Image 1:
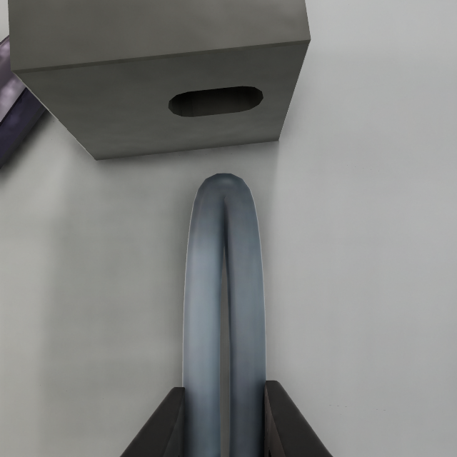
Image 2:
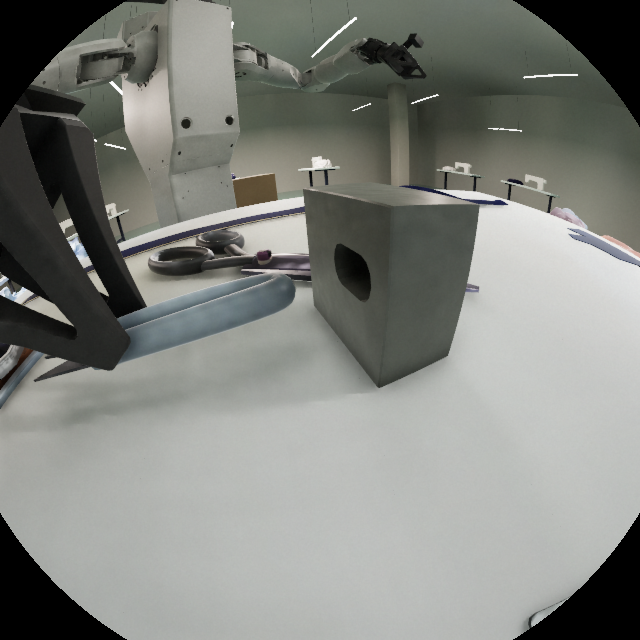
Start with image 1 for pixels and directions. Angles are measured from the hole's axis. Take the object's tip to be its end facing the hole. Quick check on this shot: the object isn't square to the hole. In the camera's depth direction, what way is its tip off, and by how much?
Toward the camera, 3.6°
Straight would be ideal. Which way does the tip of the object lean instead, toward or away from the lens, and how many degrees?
Toward the lens, 3.6°
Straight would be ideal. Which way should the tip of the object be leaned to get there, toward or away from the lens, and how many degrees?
Away from the lens, 3.6°
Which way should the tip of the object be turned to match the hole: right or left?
Left
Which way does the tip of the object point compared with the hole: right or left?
Right
